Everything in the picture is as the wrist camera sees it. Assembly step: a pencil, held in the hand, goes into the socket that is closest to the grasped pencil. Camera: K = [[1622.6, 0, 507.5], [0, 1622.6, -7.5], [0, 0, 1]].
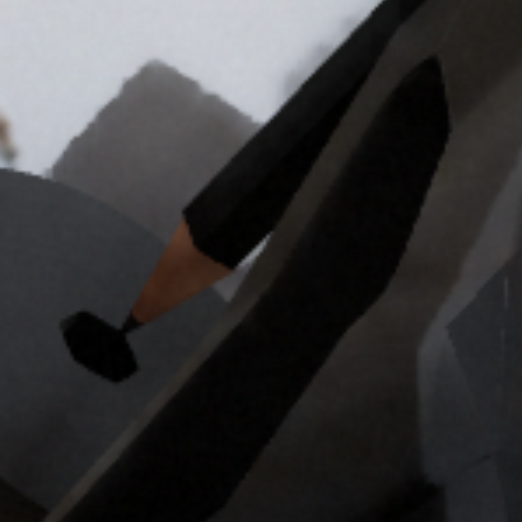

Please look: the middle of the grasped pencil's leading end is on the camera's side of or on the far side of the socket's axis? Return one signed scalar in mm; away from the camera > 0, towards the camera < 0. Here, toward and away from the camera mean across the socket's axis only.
-1.7
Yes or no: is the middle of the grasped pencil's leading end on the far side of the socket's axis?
No
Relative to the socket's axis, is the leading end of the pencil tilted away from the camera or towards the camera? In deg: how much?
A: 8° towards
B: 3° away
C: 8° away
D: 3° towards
C
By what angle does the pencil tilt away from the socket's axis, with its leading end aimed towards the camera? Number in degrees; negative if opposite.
-8
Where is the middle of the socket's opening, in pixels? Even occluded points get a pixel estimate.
(99, 346)
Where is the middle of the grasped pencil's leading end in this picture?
(115, 339)
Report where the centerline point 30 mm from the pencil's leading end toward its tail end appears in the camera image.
(317, 133)
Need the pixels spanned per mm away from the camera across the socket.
6.1
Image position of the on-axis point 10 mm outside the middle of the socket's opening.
(164, 272)
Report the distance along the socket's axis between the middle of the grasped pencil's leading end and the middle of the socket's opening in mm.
2.7 mm
